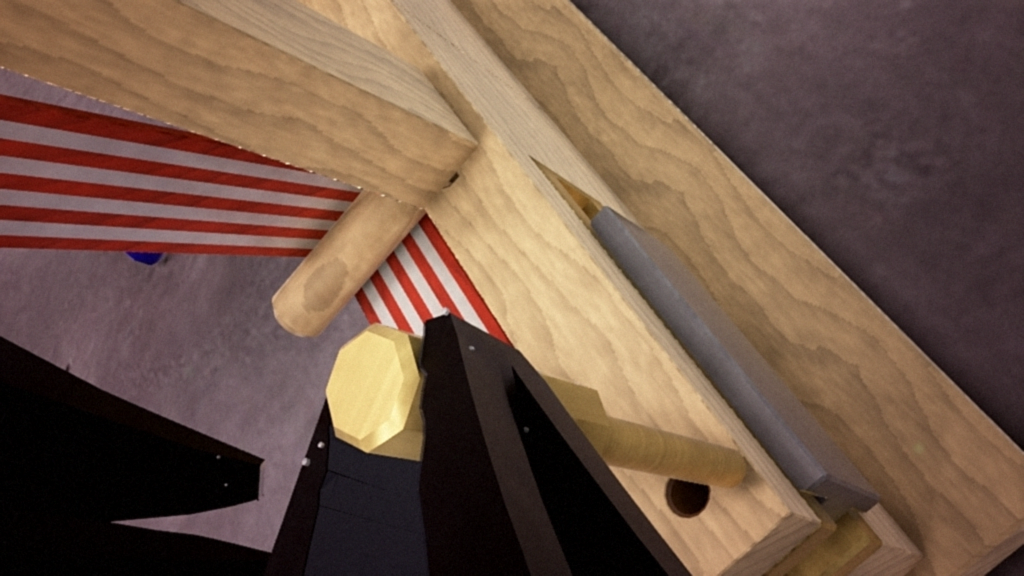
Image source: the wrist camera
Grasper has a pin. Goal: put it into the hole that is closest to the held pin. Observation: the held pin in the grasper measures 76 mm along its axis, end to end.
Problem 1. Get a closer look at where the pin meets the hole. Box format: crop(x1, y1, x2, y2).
crop(640, 336, 880, 576)
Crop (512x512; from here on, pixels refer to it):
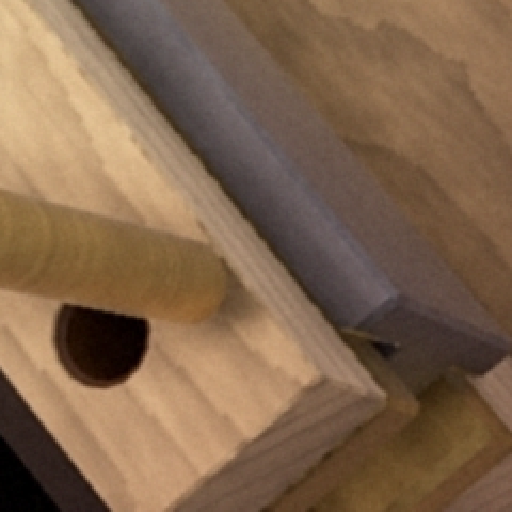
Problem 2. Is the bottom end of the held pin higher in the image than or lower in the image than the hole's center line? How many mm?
higher, 5.5 mm
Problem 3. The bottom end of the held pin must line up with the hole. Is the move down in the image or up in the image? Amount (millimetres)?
down, 5.5 mm
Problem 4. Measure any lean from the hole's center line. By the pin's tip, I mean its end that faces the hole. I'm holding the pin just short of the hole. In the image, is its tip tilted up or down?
Up
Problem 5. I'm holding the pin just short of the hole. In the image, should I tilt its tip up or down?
Down
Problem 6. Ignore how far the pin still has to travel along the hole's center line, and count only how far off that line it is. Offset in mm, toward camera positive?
6.9 mm
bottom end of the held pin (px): [195, 284]
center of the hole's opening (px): [100, 333]
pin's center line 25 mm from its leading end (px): [10, 241]
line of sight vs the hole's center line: 29°
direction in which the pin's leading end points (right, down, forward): [0.61, 0.24, 0.75]
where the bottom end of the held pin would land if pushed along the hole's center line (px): [206, 288]
